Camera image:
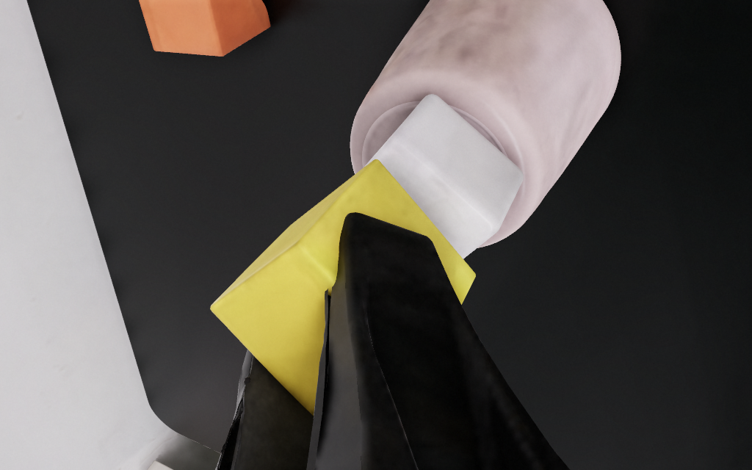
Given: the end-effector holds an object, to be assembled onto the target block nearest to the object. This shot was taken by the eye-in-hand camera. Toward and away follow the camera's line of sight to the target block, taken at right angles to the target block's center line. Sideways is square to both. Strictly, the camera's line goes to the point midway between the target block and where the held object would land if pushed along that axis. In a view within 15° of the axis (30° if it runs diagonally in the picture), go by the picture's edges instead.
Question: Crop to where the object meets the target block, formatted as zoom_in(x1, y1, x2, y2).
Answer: zoom_in(230, 100, 590, 460)
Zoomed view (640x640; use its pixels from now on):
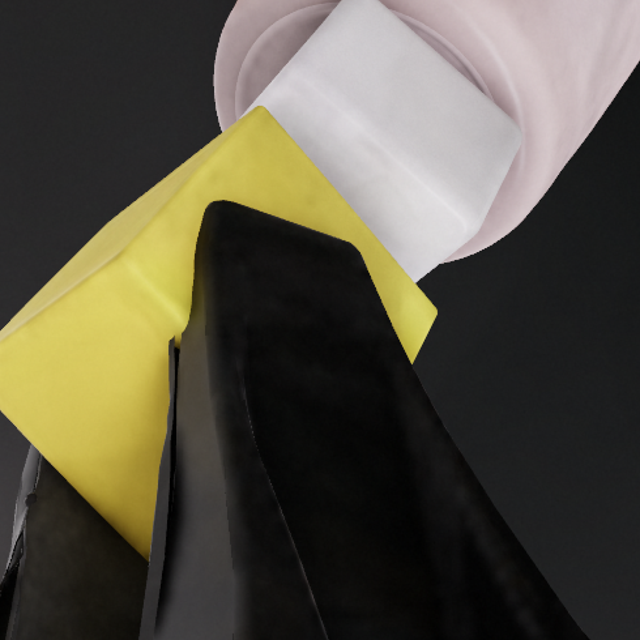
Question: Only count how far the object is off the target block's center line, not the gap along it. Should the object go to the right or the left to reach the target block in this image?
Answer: The right
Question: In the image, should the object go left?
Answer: No
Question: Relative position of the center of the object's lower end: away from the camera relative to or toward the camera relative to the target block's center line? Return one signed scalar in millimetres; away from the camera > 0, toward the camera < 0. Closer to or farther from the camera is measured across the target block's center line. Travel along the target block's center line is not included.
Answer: 4
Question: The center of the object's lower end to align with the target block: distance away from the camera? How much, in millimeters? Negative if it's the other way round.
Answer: -4
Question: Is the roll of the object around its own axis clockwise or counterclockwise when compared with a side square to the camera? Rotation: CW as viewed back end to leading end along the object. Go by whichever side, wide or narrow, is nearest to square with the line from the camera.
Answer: clockwise
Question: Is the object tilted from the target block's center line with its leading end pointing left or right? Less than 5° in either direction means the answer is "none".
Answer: none
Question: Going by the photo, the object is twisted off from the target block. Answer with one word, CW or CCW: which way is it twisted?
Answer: CW
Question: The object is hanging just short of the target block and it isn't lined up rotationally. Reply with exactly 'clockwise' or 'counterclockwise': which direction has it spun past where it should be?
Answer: clockwise
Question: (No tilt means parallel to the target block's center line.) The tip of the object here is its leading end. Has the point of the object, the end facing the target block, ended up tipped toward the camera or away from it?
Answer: Away from it
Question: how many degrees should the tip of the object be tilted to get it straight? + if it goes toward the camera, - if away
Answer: +2°
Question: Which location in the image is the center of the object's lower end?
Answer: [267, 263]
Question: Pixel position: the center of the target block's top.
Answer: [313, 220]
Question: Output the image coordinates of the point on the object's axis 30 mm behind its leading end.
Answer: [158, 410]
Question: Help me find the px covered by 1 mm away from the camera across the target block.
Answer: 5.5
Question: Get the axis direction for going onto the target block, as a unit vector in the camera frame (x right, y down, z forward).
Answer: [0.41, -0.57, 0.72]
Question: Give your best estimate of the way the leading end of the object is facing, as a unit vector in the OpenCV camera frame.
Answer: [0.41, -0.53, 0.74]
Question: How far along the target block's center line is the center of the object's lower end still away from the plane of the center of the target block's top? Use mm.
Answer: 8 mm
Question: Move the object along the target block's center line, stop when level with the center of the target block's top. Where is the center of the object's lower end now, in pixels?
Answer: [291, 230]
